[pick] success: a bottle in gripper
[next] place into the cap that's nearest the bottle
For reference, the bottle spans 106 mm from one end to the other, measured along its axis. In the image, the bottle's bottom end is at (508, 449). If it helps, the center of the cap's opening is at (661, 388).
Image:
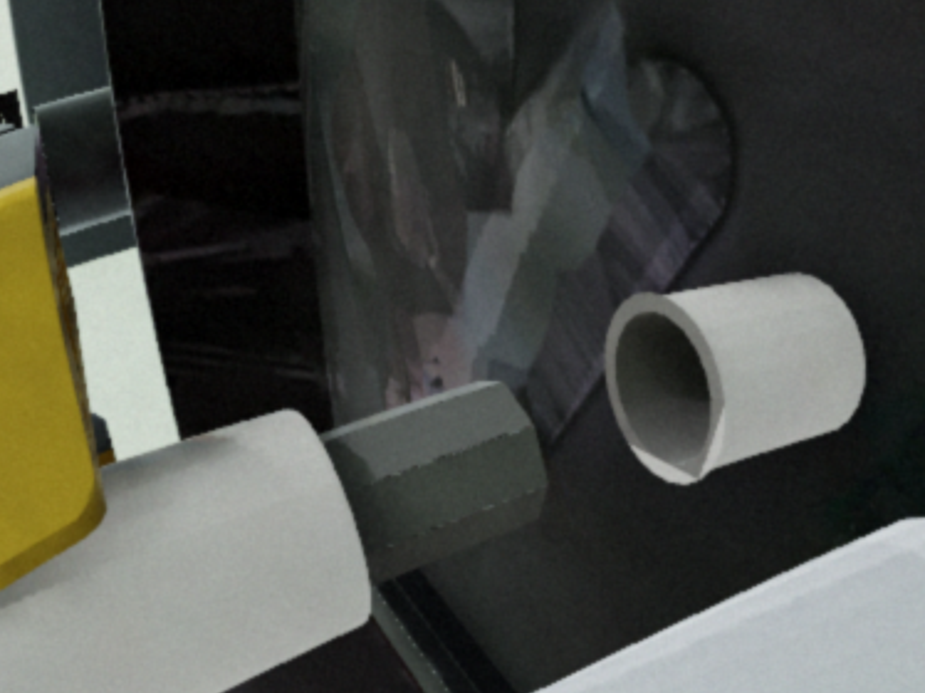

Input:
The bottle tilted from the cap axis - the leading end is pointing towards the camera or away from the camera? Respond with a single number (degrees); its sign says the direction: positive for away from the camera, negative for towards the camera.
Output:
-1

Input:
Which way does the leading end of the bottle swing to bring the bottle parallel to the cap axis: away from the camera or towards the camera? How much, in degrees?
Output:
Away, 1°

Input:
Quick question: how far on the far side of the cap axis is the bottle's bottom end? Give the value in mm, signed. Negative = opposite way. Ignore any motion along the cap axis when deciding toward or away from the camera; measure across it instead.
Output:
+4.5

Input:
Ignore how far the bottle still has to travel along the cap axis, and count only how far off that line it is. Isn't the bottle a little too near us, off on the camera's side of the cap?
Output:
No

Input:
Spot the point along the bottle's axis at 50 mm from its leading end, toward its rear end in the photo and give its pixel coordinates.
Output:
(79, 614)

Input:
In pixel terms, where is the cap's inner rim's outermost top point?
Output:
(638, 313)

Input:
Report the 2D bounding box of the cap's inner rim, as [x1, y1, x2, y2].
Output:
[615, 311, 712, 463]

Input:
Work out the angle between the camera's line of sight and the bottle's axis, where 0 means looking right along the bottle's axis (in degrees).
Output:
66°

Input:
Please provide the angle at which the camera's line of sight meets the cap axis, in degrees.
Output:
56°

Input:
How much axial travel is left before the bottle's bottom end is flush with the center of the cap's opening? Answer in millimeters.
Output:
19.2 mm

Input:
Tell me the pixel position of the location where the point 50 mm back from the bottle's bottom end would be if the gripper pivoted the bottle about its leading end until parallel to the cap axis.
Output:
(76, 607)

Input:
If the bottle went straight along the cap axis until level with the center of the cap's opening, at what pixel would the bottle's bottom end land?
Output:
(645, 407)
